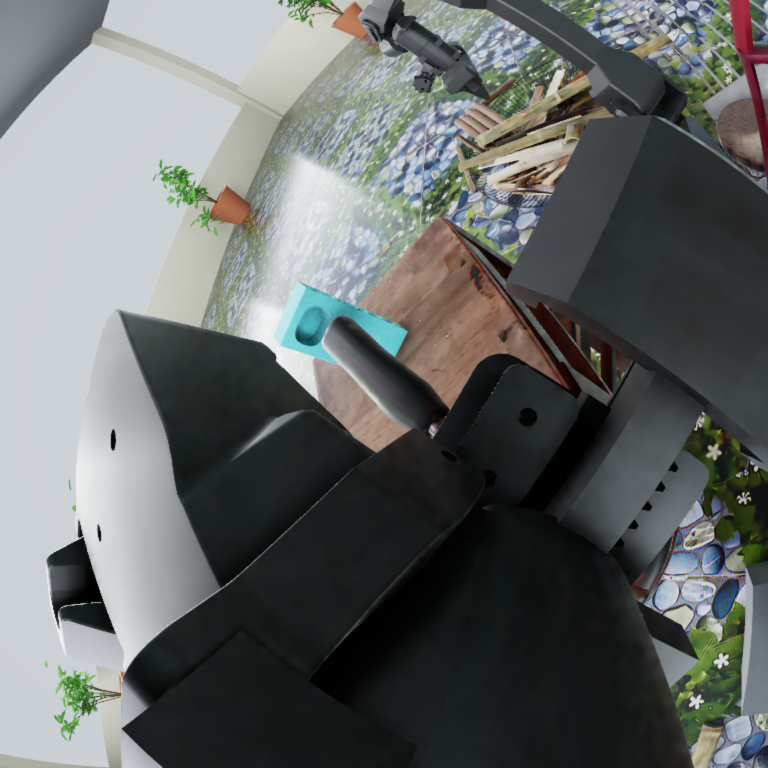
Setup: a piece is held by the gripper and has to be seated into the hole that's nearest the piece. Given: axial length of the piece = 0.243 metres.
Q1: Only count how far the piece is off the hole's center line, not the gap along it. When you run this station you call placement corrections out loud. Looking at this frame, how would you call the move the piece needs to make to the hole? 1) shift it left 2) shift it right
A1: 1
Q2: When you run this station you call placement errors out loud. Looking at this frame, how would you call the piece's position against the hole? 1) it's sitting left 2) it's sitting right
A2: 2
